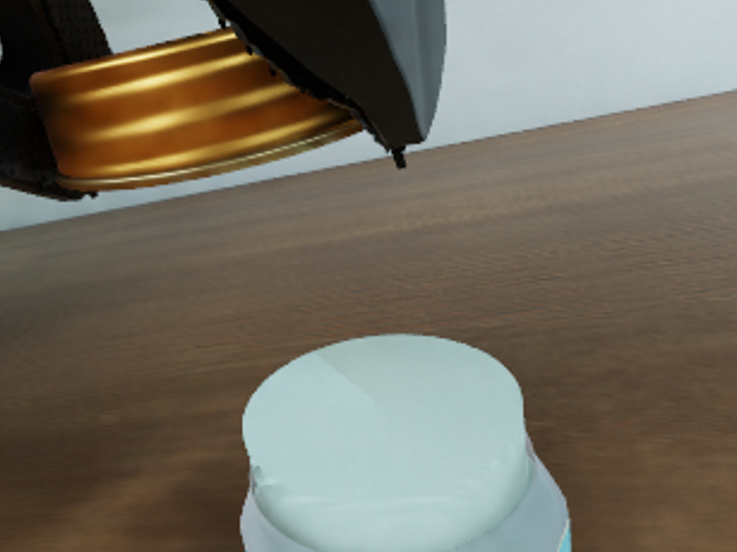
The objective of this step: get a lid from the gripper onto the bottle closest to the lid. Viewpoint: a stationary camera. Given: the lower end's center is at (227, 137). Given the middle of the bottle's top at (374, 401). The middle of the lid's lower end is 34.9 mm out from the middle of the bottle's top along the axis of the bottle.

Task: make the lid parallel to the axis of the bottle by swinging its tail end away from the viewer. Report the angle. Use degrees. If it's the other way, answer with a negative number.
1
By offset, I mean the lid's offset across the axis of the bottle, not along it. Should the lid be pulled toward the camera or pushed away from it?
pulled
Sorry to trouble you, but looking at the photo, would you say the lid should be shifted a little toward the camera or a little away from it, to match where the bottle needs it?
toward
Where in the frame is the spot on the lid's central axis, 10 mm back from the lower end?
(207, 47)
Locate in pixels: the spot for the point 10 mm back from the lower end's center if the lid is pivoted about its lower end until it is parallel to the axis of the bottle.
(206, 48)
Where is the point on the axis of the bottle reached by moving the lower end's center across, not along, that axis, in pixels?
(326, 124)
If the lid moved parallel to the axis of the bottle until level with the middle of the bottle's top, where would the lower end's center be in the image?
(286, 389)
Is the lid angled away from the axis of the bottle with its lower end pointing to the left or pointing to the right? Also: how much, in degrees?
left, 1 degree
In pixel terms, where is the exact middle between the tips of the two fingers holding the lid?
(239, 145)
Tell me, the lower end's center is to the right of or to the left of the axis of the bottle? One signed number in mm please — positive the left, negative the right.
11
